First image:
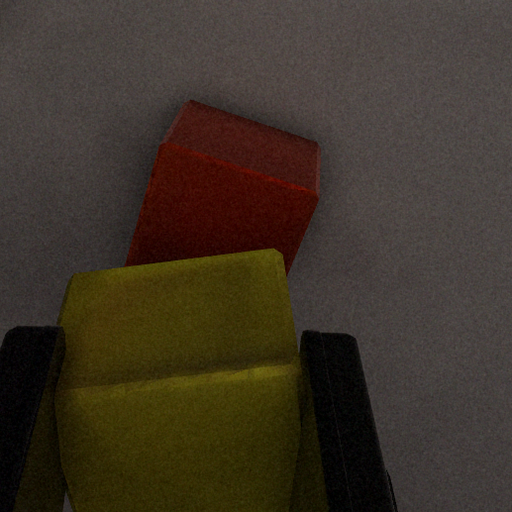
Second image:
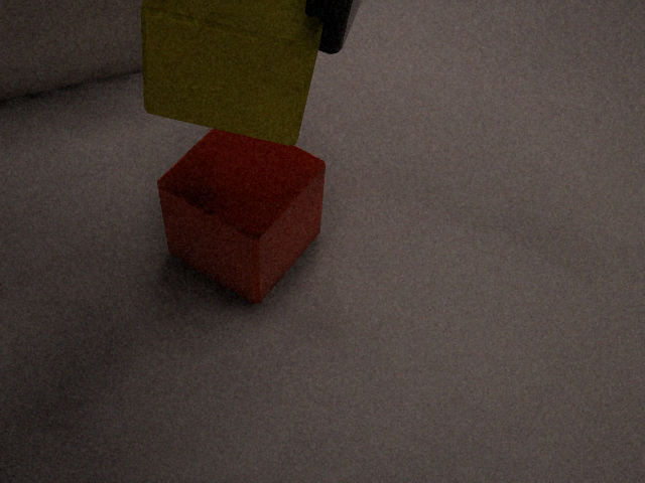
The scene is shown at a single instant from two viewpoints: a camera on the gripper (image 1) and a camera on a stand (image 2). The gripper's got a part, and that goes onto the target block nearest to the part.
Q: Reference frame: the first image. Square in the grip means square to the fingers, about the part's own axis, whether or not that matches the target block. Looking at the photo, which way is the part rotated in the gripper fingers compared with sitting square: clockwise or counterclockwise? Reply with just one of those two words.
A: counterclockwise
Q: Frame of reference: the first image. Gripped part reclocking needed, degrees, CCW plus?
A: -11°
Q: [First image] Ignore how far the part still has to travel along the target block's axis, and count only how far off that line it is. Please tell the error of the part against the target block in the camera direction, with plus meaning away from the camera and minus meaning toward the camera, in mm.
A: +2.1 mm
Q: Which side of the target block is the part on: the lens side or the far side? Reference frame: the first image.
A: the far side
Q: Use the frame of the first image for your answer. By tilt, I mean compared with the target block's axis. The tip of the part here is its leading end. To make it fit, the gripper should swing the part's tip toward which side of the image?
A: Right
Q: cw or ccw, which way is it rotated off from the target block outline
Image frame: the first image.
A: ccw
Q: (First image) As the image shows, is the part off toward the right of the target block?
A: Yes
